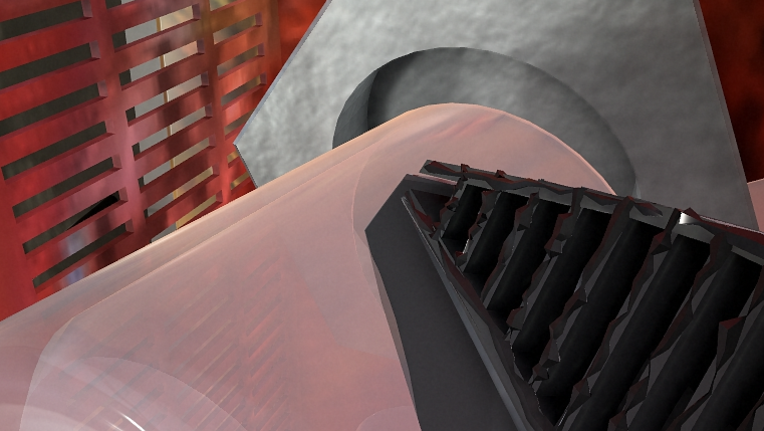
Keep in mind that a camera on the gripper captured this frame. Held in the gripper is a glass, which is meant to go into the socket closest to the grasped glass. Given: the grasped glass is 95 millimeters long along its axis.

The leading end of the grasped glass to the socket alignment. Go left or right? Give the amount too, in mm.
Left, 5.2 mm

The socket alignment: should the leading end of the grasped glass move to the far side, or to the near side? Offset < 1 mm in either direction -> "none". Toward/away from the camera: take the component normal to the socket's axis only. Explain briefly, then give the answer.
Leading end at (487, 263), socket at (480, 196)
Gap along the axis ≈ 17.0 mm
Pushed straight in, it lands at (498, 222)
Its miss has a component of 19.9 px to the far side
Scale that way ≈ 4.23 px/mm
Offset = 19.9 / 4.23 = 4.7 mm
Answer: Near side

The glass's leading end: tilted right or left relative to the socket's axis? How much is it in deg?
Right, 15°

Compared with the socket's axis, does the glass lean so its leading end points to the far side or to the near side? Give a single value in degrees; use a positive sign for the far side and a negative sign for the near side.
6

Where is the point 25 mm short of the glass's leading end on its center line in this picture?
(433, 313)

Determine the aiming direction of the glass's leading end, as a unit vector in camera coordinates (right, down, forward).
[0.47, -0.27, 0.84]

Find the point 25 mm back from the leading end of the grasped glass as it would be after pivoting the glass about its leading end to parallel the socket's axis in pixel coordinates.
(466, 341)

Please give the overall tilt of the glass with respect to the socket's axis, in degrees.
16°
